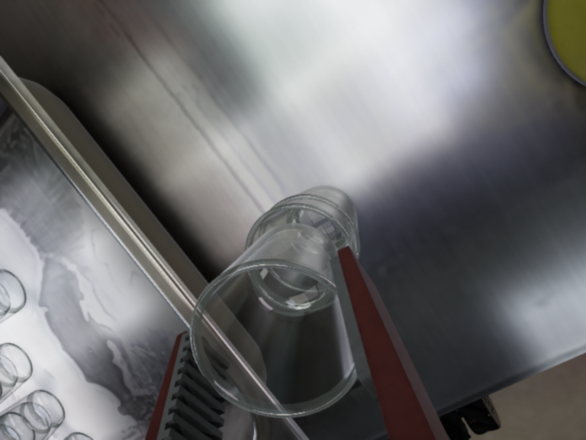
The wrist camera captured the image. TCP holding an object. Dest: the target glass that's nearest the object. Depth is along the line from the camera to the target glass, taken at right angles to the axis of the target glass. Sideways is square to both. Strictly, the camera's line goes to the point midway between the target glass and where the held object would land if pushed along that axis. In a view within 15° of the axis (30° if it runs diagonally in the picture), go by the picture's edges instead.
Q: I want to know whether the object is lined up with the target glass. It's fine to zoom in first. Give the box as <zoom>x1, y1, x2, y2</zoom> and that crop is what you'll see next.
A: <zoom>160, 140, 410, 390</zoom>
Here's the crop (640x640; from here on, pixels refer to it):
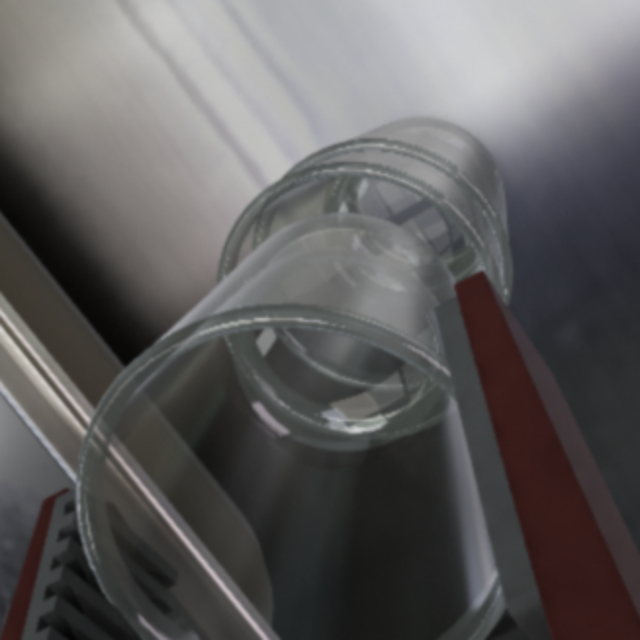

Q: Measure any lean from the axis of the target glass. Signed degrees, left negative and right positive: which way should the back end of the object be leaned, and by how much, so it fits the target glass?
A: -7°

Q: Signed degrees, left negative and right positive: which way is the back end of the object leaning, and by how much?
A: +7°

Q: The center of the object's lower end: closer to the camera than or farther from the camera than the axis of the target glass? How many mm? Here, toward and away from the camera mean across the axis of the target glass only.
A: 0.7 mm farther

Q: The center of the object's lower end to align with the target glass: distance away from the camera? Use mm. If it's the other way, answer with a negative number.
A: -0.7

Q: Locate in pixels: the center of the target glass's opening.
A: x=354, y=307

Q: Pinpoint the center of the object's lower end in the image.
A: x=347, y=320

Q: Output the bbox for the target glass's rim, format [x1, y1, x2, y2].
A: [225, 177, 490, 431]

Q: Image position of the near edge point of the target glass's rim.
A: x=422, y=196

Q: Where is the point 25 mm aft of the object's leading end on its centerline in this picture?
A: x=331, y=387

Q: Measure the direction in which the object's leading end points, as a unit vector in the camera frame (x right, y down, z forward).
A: [0.11, -0.28, 0.95]

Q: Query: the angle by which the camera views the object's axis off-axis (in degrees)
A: 24

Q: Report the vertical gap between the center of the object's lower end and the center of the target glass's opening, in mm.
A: 4.3

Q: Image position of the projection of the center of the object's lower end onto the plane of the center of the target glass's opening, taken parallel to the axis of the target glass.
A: x=353, y=311
